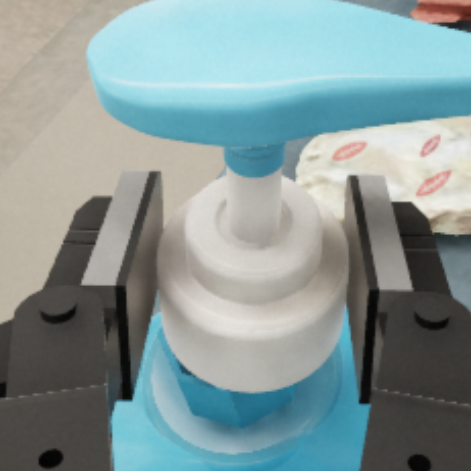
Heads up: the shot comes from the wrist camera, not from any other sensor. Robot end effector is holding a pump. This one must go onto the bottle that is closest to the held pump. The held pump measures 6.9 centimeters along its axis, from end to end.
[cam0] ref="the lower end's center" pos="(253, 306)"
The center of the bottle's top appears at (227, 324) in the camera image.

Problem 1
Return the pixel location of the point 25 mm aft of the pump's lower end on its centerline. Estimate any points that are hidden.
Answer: (253, 225)

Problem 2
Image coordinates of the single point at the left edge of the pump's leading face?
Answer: (162, 328)

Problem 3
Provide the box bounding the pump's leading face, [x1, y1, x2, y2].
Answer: [161, 233, 344, 392]

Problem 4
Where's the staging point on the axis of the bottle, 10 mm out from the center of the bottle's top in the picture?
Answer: (219, 298)

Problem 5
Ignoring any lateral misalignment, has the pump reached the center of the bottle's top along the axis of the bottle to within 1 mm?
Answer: no

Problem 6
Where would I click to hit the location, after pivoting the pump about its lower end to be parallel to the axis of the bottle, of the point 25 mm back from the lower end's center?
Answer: (231, 228)

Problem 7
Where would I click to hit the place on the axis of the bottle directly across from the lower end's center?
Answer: (216, 289)

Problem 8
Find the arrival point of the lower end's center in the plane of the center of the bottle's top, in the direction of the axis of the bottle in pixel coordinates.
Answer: (262, 341)

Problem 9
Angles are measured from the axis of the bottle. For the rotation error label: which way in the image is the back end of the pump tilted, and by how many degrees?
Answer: Right, 8.8°

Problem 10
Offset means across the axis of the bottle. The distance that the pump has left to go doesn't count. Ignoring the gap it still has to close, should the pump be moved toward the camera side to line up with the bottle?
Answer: No

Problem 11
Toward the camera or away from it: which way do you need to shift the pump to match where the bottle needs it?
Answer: Away

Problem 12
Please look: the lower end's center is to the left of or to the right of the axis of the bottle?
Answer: right

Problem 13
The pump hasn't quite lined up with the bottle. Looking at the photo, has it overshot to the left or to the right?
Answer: It has overshot to the right.
